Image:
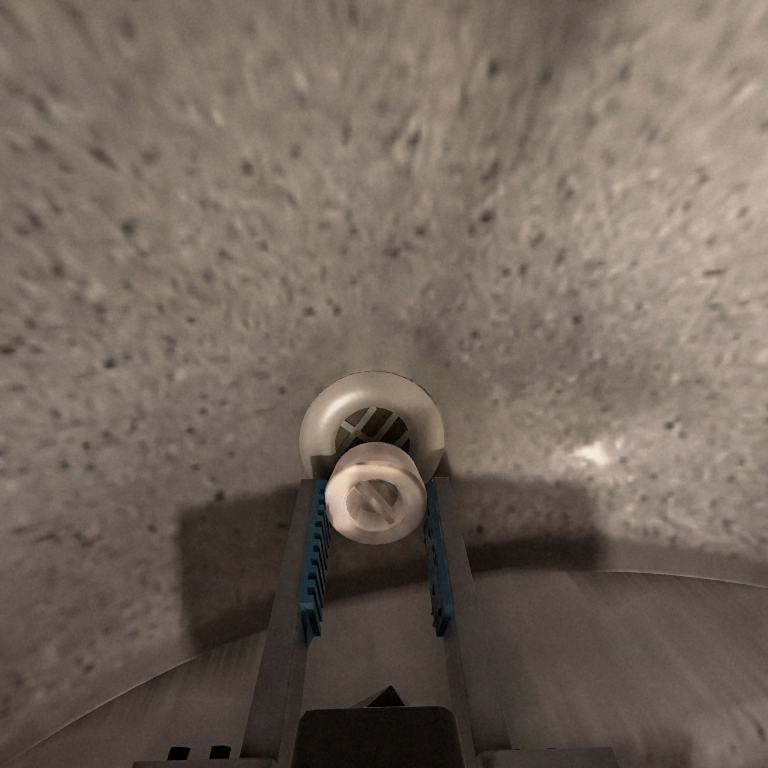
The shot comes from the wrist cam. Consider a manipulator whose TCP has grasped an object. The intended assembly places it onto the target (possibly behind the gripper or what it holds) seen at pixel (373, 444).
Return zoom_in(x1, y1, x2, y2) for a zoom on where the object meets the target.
zoom_in(170, 270, 500, 600)
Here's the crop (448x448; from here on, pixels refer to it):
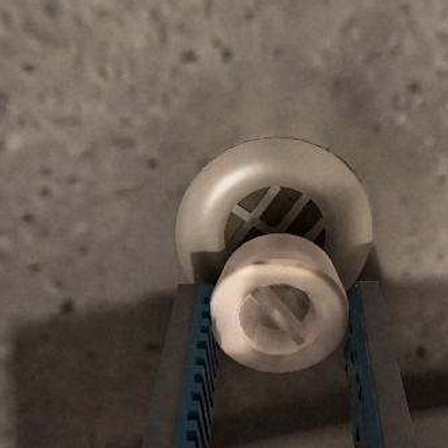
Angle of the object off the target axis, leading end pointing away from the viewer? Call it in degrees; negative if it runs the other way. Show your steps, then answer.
If it were straight, the object would be seen about 26° from end-on
It's seen about 35° from end-on
Its rear end leans 35 - 26 = 9° away from the viewer, so its leading end points toward the viewer
Final answer: -9
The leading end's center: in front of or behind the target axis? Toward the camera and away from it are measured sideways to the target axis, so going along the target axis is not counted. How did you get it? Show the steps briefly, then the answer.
Leading end at (279, 281), target at (276, 237)
Gap along the axis ≈ 7.1 mm
Pushed straight on, it lands at (277, 270)
Its miss has a component of 33.4 px away from the viewer
Scale that way ≈ 3.19 px/mm
Offset = 33.4 / 3.19 = 10.5 mm
Final answer: Behind
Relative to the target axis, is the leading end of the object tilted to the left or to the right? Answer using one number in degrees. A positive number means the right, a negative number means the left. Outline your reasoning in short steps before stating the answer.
Leading end at (279, 281)
10 mm back along its center line: (279, 304)
If it were straight, that would be at (282, 298)
The difference has a component of 3.9 px to the left
At about 3.82 px/mm, that's 3.9 / 3.82 = 1.0 mm
Its rear end leans asin(1.0 / 10) = 6° that way, so its leading end points to the right
Final answer: 6
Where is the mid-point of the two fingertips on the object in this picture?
(278, 311)
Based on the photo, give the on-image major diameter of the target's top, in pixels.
186
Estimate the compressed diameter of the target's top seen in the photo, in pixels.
174
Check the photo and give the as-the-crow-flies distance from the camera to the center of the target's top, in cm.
14.9 cm
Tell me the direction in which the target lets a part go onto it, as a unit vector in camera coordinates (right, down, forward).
[-0.09, -0.20, 0.97]
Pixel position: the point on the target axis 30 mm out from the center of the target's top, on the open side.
(284, 283)
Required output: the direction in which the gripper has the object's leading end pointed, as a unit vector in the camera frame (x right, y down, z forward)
[-0.02, -0.36, 0.93]
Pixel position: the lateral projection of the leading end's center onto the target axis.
(277, 246)
